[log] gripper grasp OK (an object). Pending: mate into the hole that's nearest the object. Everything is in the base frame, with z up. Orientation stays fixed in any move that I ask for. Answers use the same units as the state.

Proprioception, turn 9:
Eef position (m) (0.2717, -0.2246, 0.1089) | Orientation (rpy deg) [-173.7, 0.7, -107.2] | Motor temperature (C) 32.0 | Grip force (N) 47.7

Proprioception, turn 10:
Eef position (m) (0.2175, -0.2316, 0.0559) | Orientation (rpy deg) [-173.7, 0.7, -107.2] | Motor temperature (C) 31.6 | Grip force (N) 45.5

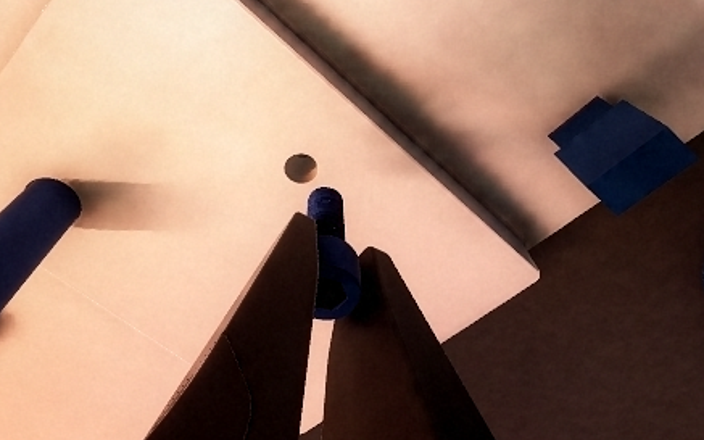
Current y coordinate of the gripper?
-0.2316 m

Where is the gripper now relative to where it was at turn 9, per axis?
(-0.0542, -0.0070, -0.0530)

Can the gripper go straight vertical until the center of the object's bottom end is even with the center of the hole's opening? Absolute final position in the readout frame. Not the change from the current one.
(0.2175, -0.2316, 0.0383)

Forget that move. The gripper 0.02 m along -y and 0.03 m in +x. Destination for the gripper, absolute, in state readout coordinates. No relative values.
(0.2475, -0.2516, 0.0559)
